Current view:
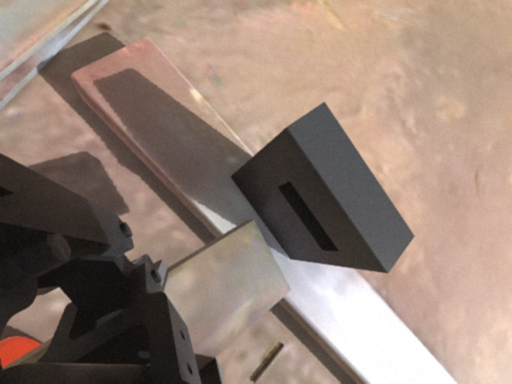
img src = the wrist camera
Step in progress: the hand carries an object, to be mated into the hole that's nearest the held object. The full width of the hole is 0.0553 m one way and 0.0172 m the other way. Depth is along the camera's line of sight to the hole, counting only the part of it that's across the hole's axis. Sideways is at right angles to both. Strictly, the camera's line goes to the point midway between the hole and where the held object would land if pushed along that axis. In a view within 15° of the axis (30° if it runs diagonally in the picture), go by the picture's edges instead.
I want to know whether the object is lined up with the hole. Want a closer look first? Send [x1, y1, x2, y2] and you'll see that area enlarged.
[140, 100, 420, 380]
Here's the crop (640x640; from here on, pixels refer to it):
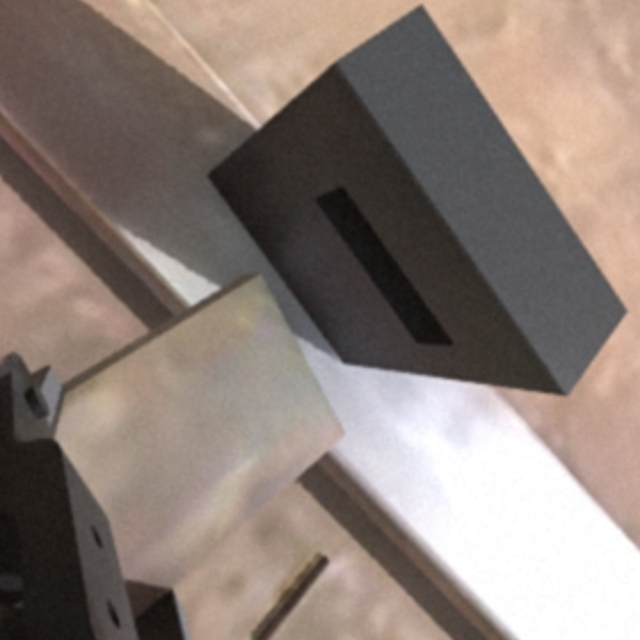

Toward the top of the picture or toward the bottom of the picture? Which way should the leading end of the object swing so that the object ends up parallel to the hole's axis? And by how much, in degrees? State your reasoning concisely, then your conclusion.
Leading end at (293, 353)
50 mm back along its center line: (133, 472)
If it were straight, that would be at (146, 492)
The difference has a component of 22.9 px toward the top of the picture
At about 4.36 px/mm, that's 22.9 / 4.36 = 5.3 mm
Its rear end leans asin(5.3 / 50) = 6° that way, so its leading end points toward the bottom of the picture
Final answer: up, 6°

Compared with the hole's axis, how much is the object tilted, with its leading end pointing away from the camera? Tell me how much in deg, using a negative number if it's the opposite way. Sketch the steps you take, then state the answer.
If it were straight, the object would be seen about 73° from end-on
It's seen about 67° from end-on
Its rear end leans 73 - 67 = 6° nearer to the camera, so its leading end points further from the camera
Final answer: 6

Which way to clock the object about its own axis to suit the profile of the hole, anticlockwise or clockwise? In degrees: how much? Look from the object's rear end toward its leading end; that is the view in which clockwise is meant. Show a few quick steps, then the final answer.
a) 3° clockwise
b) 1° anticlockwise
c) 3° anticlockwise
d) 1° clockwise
Across its leading end, its midline runs from (251, 273) to (334, 430)
Matched to the hole, that would run from (249, 274) to (337, 431)
So it's rolled about 3° clockwise
Final answer: c

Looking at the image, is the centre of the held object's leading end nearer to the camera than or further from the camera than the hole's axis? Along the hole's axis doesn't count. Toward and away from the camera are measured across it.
further

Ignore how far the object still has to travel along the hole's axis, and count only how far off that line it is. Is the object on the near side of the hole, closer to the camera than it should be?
No
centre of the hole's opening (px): (382, 269)
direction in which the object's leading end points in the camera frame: [0.77, -0.43, 0.47]
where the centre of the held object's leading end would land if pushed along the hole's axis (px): (373, 276)
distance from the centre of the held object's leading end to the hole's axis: 6.6 mm
